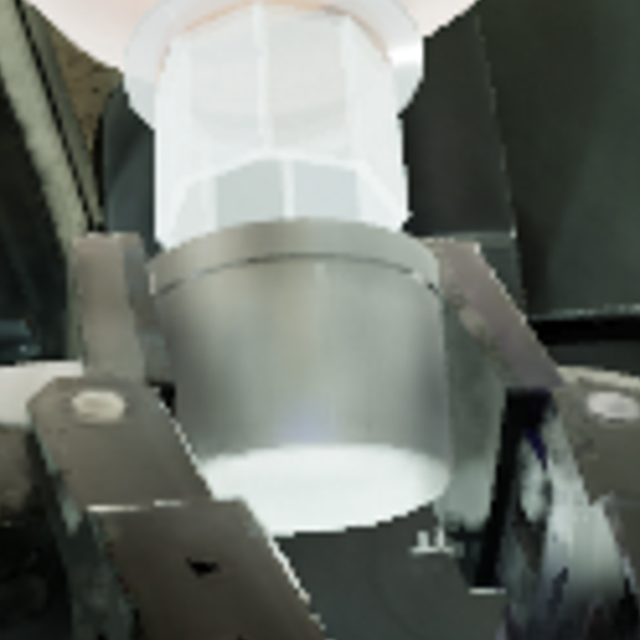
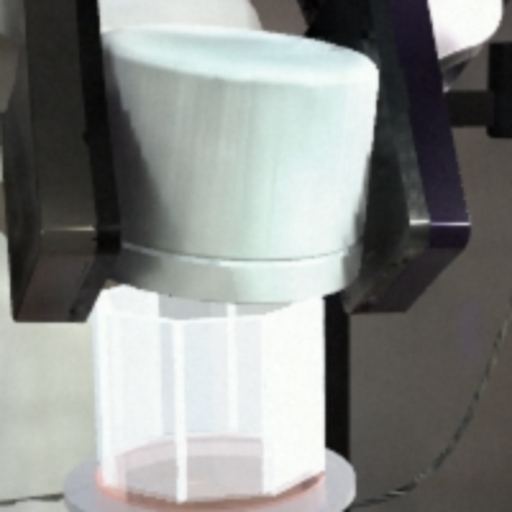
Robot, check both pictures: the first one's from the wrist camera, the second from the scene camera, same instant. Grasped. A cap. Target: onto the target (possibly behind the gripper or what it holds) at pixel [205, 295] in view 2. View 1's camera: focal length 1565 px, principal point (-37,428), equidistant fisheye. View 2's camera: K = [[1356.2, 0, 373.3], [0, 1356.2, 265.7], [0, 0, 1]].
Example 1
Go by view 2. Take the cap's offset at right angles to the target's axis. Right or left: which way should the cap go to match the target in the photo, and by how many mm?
Left, 1.5 mm
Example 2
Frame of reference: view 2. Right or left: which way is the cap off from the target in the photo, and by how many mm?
Right, 1.5 mm
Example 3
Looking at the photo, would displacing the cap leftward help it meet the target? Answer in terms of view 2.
Yes
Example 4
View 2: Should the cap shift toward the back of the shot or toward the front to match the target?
Toward the back
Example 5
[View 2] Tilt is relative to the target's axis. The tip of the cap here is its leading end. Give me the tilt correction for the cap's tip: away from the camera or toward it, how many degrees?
Toward the camera, 7.7°
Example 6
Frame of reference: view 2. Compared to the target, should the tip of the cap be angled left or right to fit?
Right.
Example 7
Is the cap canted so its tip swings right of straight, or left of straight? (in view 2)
Left
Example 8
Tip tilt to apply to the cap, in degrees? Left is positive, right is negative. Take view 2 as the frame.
-5.9°
